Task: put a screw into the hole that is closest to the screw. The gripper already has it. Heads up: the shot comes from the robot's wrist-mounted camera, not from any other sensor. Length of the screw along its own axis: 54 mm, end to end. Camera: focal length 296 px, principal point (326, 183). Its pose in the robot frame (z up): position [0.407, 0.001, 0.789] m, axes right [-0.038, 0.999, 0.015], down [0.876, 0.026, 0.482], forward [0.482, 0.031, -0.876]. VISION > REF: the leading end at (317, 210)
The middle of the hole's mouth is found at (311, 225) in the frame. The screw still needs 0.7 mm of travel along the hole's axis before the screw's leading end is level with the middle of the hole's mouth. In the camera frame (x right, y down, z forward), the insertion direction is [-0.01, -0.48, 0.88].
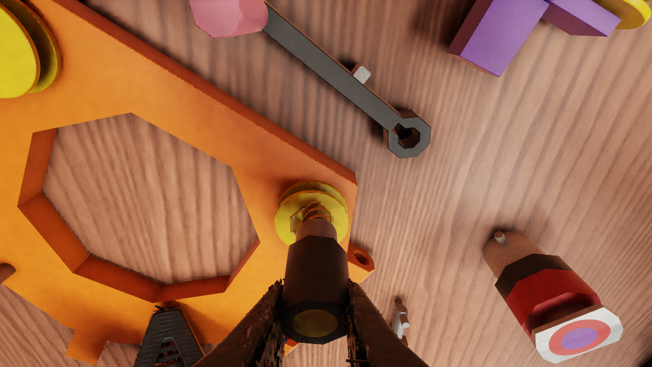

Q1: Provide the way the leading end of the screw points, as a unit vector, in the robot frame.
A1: [-0.05, 0.00, -1.00]

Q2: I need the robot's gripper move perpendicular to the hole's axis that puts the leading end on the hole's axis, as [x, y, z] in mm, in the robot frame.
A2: [8.4, -2.3, 0.0]

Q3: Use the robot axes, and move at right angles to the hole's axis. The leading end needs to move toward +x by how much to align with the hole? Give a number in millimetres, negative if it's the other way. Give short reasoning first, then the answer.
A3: Move to the right ≈ -2.2 mm, along [0.01, 1.00, 0.00]
Move further from the camera ≈ 8.4 mm, along [1.00, -0.01, 0.00]
x: -2.2 × 0.01 + 8.4 × 1.0 = 8.4 mm
Answer: 8.4

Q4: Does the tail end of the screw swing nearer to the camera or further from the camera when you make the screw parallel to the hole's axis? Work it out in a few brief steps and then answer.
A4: If it were straight, the screw would be seen about 34° from end-on
It's seen about 37° from end-on
Its tail end leans 37 - 34 = 3° further from the camera, so its leading end points nearer to the camera
Answer: Nearer

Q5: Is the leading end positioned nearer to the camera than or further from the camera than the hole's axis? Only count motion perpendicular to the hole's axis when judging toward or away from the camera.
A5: Nearer

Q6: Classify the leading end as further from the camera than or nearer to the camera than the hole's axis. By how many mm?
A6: Nearer, 8.4 mm
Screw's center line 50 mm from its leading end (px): (315, 312)
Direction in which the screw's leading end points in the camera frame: [-0.01, -0.52, 0.85]
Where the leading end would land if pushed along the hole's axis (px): (317, 209)
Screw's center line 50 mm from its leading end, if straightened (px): (315, 307)
